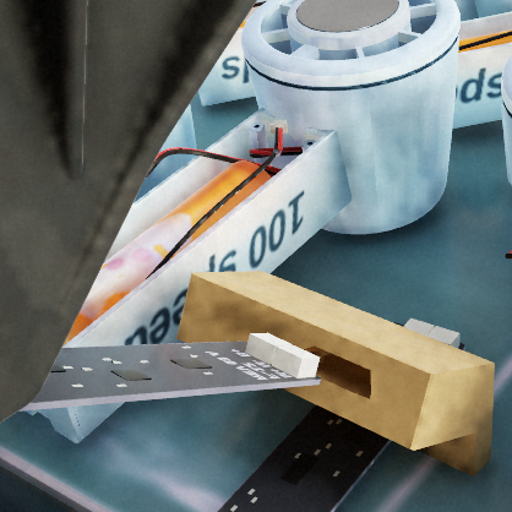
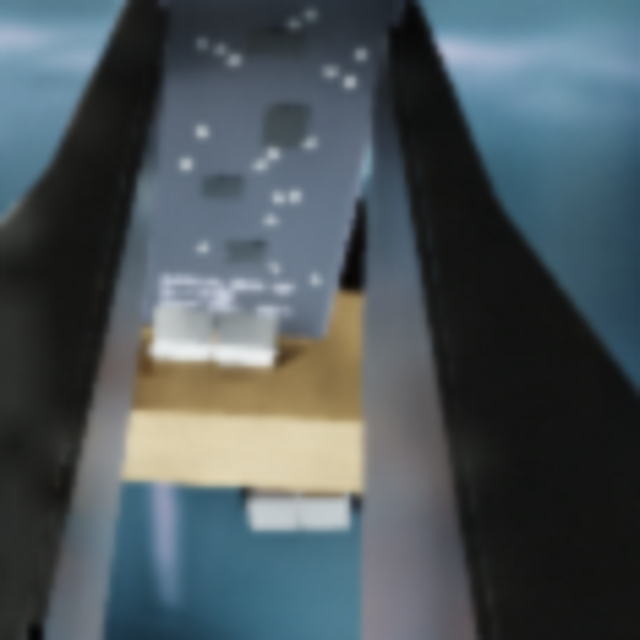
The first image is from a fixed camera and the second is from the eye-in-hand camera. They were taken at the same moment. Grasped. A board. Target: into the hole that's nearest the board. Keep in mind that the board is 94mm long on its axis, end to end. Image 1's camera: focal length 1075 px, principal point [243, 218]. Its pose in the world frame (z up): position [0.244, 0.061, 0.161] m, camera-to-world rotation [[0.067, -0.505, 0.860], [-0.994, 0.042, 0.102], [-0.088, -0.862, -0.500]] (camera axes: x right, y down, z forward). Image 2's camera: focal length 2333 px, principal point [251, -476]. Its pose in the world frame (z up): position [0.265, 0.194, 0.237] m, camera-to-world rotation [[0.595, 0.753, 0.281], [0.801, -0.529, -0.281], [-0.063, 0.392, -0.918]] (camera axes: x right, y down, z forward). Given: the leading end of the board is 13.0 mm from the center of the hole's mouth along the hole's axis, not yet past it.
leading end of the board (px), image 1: [285, 352]
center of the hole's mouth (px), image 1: [329, 367]
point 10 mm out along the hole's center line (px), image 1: [299, 371]
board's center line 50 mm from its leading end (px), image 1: [69, 363]
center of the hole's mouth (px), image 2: [219, 356]
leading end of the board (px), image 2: [232, 344]
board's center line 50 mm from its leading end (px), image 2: [260, 160]
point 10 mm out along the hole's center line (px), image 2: [217, 324]
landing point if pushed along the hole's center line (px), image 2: [235, 385]
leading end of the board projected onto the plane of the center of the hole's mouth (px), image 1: [324, 347]
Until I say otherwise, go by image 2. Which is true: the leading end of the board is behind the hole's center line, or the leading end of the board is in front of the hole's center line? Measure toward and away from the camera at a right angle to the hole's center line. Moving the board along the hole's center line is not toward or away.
in front
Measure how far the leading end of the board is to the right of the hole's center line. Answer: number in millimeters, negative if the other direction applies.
1.5
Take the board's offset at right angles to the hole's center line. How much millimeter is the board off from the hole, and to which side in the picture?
1.5 mm to the right
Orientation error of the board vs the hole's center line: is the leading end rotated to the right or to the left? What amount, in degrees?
left, 4°
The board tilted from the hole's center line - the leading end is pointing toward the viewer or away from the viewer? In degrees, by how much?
away, 1°
